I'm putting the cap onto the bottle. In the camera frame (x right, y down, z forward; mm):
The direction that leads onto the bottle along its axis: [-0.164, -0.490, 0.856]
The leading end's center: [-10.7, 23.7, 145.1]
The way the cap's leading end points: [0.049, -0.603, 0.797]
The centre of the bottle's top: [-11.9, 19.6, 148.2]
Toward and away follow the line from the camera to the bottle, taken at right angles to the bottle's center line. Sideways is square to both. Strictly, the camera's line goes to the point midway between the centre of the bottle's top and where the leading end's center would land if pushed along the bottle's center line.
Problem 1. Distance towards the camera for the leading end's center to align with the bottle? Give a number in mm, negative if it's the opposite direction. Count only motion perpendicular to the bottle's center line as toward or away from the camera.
2
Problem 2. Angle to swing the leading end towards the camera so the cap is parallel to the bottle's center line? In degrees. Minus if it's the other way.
-6.4
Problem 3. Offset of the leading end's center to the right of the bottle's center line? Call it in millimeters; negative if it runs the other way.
0
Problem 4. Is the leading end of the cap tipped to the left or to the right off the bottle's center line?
Right
